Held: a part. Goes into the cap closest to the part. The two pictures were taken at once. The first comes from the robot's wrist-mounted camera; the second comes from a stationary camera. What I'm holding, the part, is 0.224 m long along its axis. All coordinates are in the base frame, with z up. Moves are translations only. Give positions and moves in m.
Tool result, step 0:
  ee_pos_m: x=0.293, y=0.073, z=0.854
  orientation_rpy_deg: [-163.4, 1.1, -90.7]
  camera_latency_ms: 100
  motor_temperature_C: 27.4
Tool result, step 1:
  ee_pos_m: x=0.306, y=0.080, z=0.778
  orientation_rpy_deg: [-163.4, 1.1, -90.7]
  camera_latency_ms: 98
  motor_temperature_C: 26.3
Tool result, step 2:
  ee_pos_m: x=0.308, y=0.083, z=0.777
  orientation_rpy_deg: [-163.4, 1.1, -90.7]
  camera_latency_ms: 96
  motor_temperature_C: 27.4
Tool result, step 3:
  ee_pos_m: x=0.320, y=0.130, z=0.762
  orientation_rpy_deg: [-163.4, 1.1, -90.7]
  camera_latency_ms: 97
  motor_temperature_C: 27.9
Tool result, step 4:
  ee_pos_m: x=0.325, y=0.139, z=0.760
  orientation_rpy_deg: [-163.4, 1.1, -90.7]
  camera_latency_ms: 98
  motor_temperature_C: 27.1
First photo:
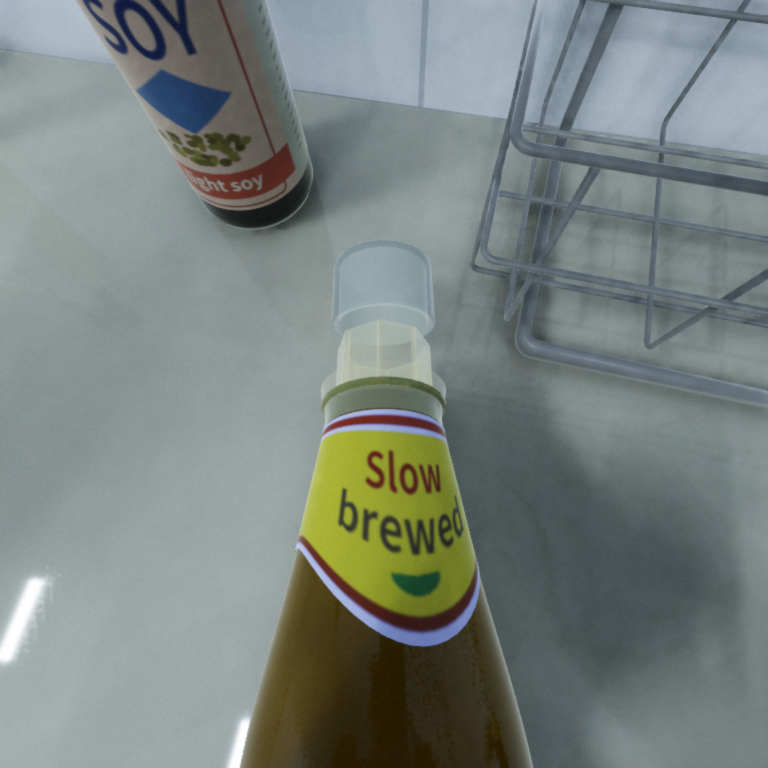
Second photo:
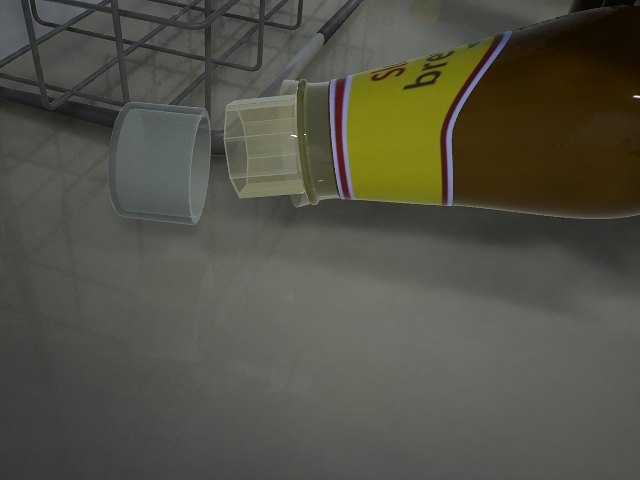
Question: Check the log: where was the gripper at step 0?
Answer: x=0.293, y=0.073, z=0.854
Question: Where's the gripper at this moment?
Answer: x=0.325, y=0.139, z=0.760
